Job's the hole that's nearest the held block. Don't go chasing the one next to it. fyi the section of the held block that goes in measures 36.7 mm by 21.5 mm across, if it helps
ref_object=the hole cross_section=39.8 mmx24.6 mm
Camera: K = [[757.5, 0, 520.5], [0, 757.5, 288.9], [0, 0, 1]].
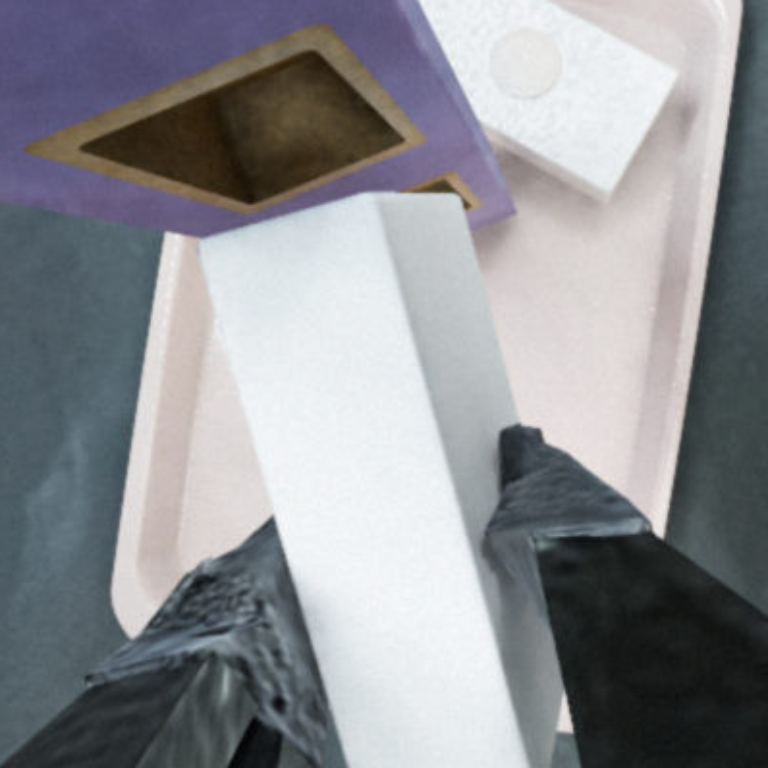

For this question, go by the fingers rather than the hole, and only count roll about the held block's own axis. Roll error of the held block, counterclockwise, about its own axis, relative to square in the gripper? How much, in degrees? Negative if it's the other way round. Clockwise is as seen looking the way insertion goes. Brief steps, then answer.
Across its leading end, its midline runs from (272, 233) to (424, 190)
Square in the fingers, that would run from (267, 233) to (427, 191)
So it's rolled about 9° counterclockwise
Answer: 9
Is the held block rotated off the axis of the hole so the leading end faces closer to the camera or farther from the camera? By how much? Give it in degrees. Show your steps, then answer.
If it were straight, the held block would be seen about 77° from end-on
It's seen about 85° from end-on
Its tail end leans 85 - 77 = 8° farther from the camera, so its leading end points closer to the camera
Answer: 8° closer
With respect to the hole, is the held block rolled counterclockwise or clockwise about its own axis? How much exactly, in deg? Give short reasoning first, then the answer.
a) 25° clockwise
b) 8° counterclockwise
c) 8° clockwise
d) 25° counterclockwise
Across its leading end, its midline runs from (272, 233) to (424, 190)
Matched to the hole, that would run from (267, 233) to (427, 191)
So it's rolled about 8° counterclockwise
Answer: b
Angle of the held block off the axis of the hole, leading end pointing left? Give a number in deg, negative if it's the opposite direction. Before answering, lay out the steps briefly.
Leading end at (346, 212)
50 mm back along its center line: (447, 576)
If it were straight, that would be at (487, 580)
The difference has a component of 36.0 px left
At about 7.89 px/mm, that's 36.0 / 7.89 = 4.6 mm
Its tail end leans asin(4.6 / 50) = 5° that way, so its leading end points right
Answer: -5
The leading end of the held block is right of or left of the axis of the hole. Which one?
Right
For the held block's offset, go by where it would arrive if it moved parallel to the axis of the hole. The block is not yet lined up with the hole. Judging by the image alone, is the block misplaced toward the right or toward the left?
Toward the right
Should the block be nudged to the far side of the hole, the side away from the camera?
No
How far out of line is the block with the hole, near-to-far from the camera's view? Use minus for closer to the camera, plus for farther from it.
+7.3 mm
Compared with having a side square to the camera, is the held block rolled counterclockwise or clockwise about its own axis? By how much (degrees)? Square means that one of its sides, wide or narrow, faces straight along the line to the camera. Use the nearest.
22° counterclockwise
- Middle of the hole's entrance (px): (275, 144)
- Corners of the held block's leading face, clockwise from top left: (188, 241), (370, 189), (460, 191), (331, 227)
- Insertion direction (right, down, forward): [-0.36, -0.93, 0.05]
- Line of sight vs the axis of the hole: 71°
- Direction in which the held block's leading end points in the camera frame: [-0.25, -0.96, -0.07]
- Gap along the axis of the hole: 8.9 mm
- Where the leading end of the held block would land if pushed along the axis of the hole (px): (322, 149)
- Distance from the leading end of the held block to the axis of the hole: 8.9 mm
